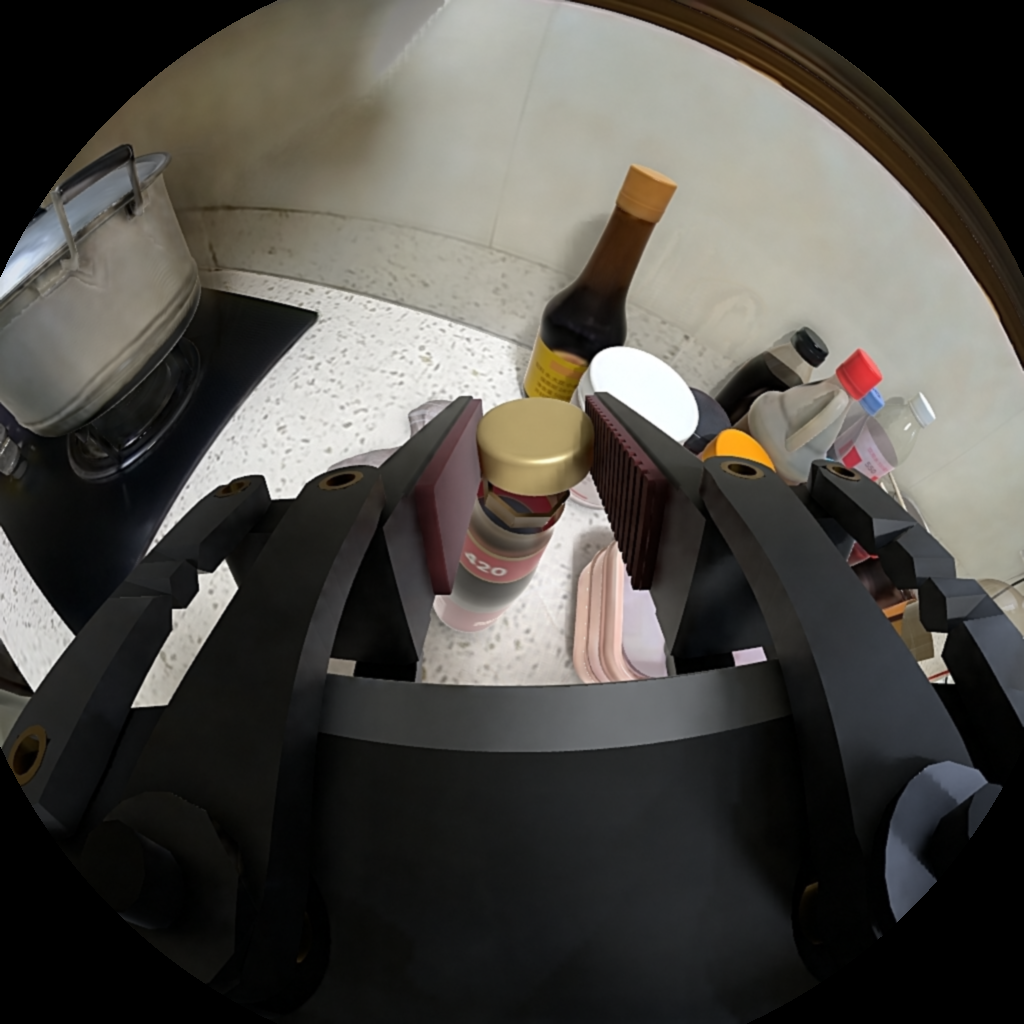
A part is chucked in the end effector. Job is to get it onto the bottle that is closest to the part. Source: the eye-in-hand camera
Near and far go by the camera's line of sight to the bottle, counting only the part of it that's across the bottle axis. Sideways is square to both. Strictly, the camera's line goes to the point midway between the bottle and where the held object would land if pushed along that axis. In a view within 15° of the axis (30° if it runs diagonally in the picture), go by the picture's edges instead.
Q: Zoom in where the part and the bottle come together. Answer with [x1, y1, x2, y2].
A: [430, 380, 600, 550]
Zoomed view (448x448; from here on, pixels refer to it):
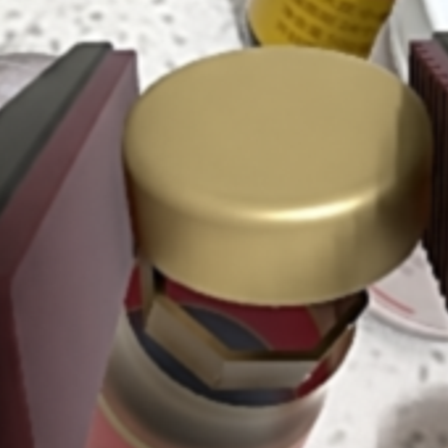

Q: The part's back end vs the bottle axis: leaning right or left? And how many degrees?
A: left, 22°

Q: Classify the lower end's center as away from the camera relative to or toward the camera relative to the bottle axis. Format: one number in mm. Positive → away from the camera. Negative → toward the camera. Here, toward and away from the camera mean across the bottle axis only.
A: 2

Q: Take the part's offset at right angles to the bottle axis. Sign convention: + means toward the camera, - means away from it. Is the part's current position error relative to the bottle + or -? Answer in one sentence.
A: The error is -.

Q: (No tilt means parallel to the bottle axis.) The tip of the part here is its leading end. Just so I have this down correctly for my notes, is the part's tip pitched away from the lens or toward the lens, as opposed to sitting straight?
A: Toward

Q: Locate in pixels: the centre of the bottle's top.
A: [260, 260]

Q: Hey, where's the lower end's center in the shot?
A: [278, 205]

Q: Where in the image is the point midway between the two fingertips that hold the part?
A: [275, 130]

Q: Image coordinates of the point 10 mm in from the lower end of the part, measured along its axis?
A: [276, 131]

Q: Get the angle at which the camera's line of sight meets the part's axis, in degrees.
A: 52°

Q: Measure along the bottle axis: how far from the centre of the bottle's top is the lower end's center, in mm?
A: 9 mm

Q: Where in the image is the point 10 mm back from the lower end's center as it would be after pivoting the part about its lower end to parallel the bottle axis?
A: [303, 155]

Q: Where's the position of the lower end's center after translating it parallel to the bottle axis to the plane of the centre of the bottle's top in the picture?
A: [258, 246]
